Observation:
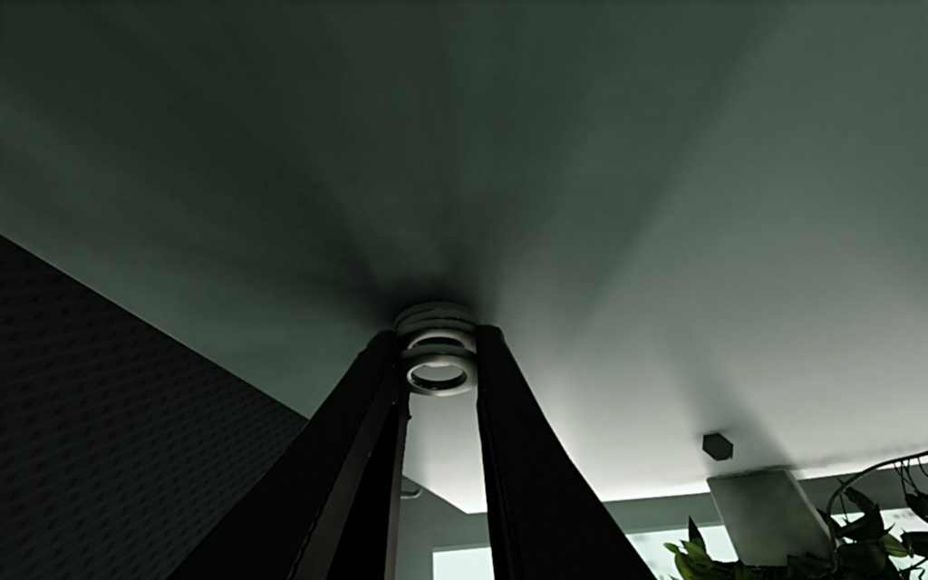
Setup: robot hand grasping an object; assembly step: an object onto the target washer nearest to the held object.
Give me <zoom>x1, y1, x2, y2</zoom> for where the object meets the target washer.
<zoom>360, 230, 540, 410</zoom>
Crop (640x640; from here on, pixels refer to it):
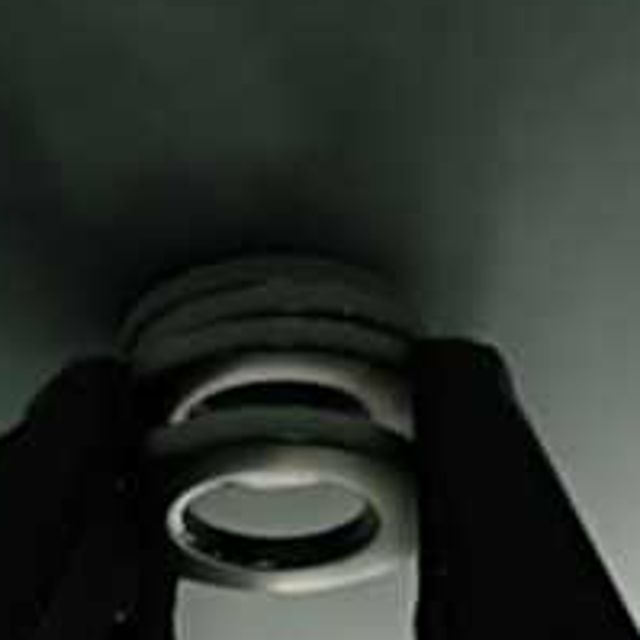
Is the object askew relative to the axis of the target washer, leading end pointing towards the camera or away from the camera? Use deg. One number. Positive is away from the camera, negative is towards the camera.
5
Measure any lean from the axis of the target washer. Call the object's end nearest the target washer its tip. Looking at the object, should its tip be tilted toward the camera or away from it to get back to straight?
toward
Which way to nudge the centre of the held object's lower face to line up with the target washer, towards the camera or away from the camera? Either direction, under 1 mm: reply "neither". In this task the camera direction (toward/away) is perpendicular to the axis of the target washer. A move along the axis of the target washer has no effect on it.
neither
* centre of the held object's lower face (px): (277, 494)
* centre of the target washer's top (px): (276, 426)
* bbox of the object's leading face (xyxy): [108, 403, 441, 566]
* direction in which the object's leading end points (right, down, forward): [-0.03, -0.74, 0.67]
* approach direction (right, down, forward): [-0.07, -0.80, 0.60]
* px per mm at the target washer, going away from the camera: 7.3
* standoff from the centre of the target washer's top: 4.7 mm
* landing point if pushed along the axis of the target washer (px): (275, 422)
